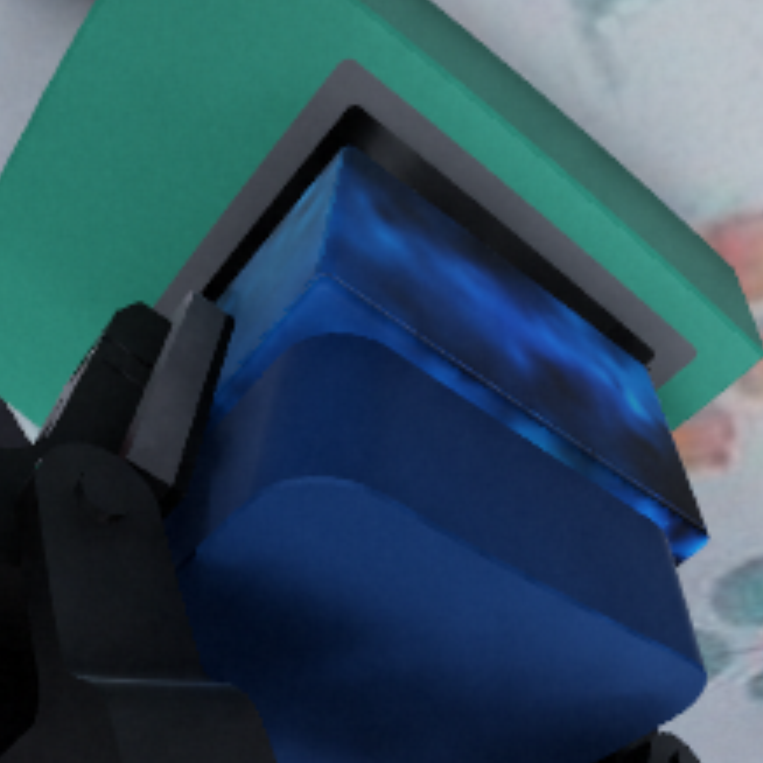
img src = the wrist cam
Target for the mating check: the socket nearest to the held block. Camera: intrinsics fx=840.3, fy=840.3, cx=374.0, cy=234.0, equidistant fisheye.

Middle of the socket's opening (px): [389, 359]
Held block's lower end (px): [383, 395]
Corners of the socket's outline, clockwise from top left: [353, 101], [658, 354], [415, 545], [150, 356]
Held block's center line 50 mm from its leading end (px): [371, 646]
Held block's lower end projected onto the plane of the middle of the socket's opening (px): [390, 372]
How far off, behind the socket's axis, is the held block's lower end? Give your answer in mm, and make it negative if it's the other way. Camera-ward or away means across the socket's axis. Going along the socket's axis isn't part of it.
2.5
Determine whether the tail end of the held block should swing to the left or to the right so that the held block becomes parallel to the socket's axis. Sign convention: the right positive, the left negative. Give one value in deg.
-8
